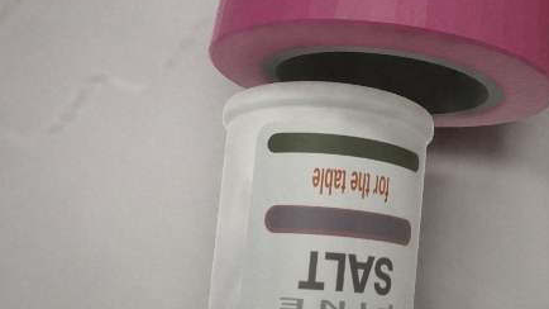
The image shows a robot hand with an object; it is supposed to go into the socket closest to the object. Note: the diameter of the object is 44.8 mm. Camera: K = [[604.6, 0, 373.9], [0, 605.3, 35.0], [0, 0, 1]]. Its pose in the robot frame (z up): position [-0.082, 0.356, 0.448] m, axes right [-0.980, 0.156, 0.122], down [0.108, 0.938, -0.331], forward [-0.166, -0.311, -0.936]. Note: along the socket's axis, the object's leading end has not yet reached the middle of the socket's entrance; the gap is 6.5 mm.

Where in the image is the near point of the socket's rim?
(390, 54)

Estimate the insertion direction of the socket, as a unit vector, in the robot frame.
[-0.27, -0.96, 0.00]

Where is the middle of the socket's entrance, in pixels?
(381, 87)

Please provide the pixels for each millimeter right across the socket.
4.7

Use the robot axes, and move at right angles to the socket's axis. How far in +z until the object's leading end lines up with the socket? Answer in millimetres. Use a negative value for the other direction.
5

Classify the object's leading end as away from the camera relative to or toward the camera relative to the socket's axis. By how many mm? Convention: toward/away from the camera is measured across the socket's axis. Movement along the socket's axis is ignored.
away, 4 mm

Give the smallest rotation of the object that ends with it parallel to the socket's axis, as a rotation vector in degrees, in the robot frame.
[-5, 1, -2]

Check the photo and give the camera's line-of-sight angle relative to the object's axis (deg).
73°

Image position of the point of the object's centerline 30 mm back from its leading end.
(315, 262)

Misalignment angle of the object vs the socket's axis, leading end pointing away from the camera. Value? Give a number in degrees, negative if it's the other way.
5

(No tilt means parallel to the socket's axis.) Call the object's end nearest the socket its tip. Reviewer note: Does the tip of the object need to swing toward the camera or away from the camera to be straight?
The tip needs to swing 5° toward the camera.

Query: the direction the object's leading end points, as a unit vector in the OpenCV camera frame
[0.07, -0.91, 0.42]

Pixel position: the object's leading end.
(330, 115)

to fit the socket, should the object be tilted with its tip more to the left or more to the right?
right

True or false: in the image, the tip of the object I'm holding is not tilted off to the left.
False

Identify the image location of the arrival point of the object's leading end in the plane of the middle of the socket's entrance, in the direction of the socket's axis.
(334, 86)

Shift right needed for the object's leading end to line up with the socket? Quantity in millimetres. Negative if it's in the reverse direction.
10

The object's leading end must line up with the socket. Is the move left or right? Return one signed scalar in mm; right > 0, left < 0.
10

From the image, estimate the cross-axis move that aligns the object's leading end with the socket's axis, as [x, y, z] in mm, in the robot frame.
[-9.4, 2.7, 4.6]

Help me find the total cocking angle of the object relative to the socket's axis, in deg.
5°
